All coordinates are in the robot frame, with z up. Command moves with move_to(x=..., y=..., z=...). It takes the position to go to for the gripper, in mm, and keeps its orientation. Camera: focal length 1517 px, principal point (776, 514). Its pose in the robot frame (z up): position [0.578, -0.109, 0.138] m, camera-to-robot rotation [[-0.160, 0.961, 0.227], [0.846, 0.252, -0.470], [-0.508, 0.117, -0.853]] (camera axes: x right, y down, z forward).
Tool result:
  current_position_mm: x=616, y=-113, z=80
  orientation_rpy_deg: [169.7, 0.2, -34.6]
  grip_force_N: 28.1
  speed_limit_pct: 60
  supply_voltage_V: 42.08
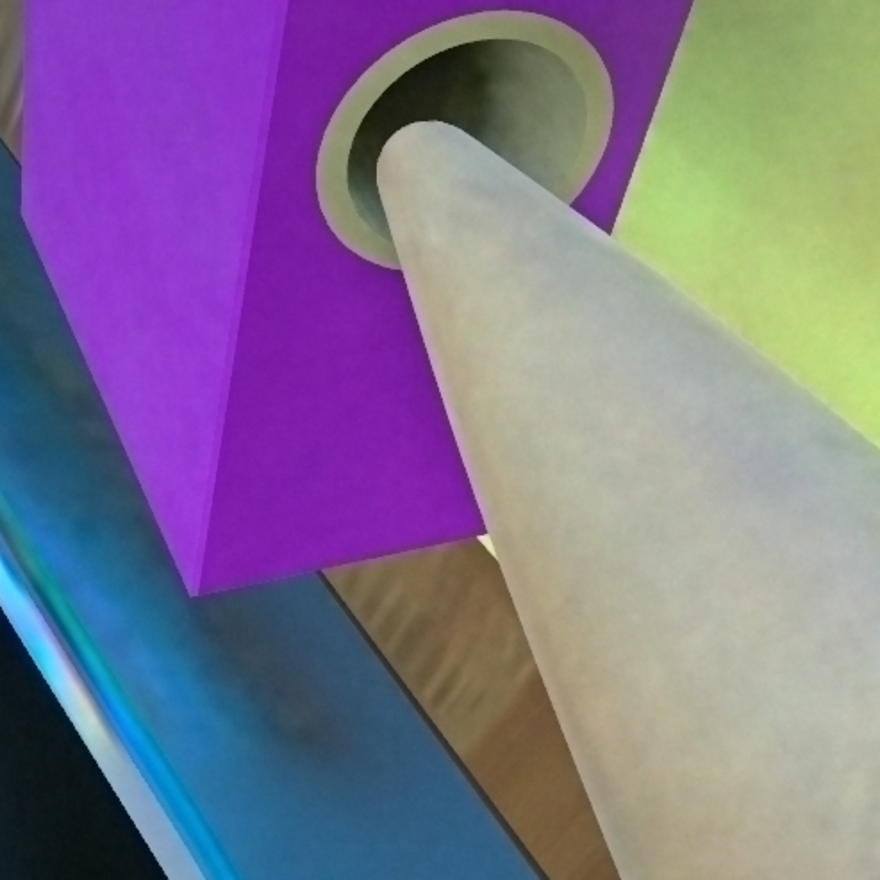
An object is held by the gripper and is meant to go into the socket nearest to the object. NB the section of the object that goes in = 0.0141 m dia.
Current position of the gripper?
x=616, y=-113, z=80
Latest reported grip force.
28.1 N
